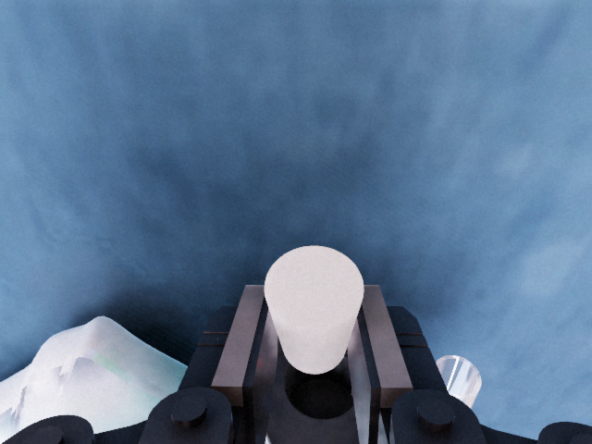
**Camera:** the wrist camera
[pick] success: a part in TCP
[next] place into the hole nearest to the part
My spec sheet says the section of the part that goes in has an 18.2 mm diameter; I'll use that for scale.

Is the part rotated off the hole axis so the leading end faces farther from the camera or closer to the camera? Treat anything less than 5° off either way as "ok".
Farther
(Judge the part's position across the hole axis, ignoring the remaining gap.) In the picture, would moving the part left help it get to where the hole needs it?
No
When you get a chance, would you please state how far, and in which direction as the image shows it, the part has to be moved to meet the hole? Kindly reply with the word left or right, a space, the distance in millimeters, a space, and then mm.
right 2.1 mm
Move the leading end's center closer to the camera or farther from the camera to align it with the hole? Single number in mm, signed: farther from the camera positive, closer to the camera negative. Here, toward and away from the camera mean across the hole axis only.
+1.7
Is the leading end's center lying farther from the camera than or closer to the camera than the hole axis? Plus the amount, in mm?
1.7 mm closer
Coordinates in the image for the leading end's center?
(314, 343)
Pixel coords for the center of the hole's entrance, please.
(322, 381)
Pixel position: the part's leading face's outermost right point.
(346, 343)
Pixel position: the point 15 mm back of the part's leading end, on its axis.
(314, 313)
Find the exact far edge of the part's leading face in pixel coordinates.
(314, 314)
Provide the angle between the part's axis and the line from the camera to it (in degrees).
25
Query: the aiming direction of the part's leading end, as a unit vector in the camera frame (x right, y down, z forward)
[0.04, 0.65, 0.76]
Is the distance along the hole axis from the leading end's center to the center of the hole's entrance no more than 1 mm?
No
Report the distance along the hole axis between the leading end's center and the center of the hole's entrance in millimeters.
20.4 mm
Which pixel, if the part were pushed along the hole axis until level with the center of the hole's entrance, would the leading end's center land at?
(314, 387)
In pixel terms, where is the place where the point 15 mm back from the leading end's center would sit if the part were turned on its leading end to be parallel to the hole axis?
(313, 303)
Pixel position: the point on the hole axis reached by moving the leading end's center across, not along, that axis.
(322, 337)
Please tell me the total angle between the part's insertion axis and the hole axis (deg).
10
